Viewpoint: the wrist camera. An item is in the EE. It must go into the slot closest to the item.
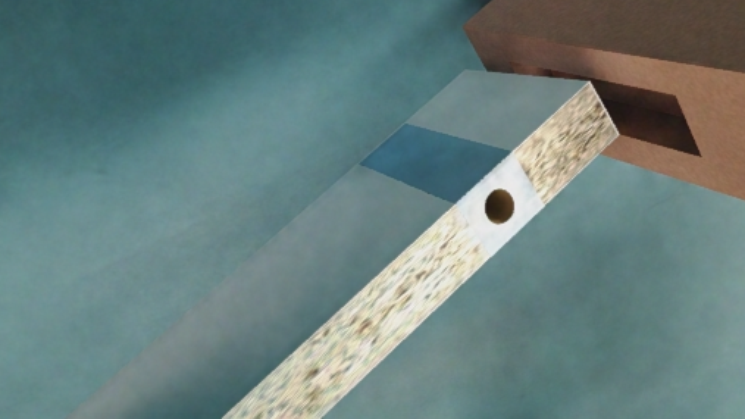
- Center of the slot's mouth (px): (595, 104)
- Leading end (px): (534, 98)
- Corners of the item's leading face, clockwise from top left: (465, 69), (589, 81), (619, 133), (491, 110)
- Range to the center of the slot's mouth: 20.2 cm
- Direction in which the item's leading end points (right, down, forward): [0.74, -0.64, 0.20]
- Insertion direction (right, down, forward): [0.73, -0.65, 0.21]
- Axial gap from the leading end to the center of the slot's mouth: 7 mm
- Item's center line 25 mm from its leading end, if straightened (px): (465, 161)
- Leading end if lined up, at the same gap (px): (576, 121)
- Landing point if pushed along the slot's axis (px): (552, 81)
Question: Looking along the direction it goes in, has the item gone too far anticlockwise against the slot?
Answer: Yes
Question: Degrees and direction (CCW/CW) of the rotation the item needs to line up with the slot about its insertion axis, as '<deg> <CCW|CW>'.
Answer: 7 CW
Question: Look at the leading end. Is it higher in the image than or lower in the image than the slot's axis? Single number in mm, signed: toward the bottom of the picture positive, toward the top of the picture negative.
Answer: -11
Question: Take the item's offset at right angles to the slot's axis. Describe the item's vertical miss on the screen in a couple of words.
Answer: Too far up
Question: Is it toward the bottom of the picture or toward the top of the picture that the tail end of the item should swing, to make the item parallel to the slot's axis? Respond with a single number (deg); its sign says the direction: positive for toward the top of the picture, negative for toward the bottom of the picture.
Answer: -1
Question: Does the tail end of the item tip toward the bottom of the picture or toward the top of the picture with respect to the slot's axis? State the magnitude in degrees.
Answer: Up, 1 deg
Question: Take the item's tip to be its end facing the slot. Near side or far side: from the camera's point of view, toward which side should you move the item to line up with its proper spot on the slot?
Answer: Near side
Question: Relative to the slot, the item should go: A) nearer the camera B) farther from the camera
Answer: A
